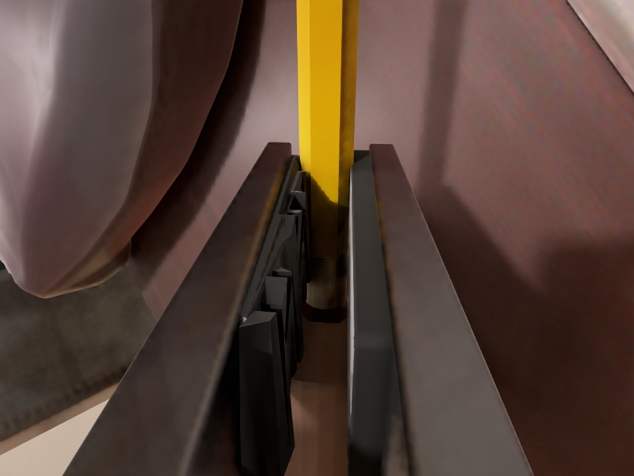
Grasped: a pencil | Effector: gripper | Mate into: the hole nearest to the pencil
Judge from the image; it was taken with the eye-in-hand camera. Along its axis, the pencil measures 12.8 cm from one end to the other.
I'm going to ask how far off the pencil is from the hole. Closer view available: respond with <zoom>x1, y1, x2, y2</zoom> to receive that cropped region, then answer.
<zoom>190, 150, 390, 350</zoom>
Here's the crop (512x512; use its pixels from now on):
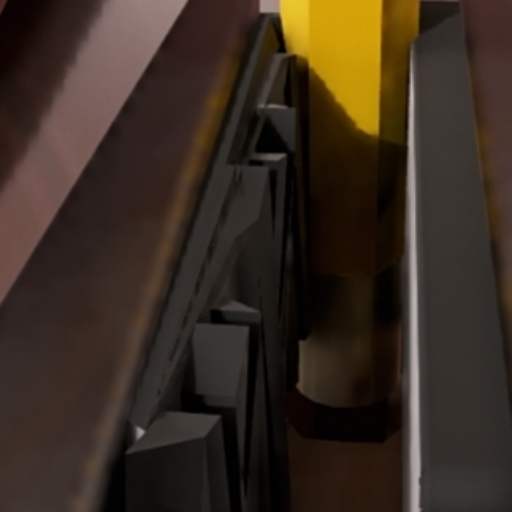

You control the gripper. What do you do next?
It's lined up and straight, so guide it straight in.

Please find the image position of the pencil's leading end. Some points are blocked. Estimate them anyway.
[346, 375]

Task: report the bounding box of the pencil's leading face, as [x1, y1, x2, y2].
[293, 345, 399, 407]

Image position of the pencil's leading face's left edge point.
[292, 374]

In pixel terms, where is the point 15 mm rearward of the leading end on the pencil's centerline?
[347, 175]

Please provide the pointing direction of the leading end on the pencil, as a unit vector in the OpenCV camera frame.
[0.00, 0.87, 0.49]

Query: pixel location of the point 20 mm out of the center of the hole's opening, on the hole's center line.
[354, 130]

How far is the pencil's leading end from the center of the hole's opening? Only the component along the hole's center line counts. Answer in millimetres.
2 mm

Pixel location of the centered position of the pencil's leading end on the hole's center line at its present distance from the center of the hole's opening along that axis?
[348, 374]

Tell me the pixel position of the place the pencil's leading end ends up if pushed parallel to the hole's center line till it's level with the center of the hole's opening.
[345, 398]
